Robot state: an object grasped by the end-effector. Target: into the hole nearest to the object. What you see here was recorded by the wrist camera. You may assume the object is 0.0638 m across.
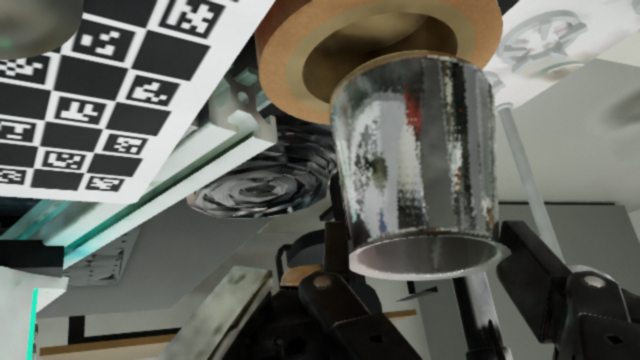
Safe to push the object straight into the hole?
No. Swing the object's back end 8° right and 6° to the far side, pivoting on its leading end. Move the object 8.5 mm left. Then slide it straight in.
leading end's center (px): x=408, y=96
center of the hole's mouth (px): x=379, y=67
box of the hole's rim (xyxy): [302, 12, 457, 107]
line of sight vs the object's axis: 55°
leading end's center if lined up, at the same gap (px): x=387, y=101
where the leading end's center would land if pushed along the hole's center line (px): x=399, y=61
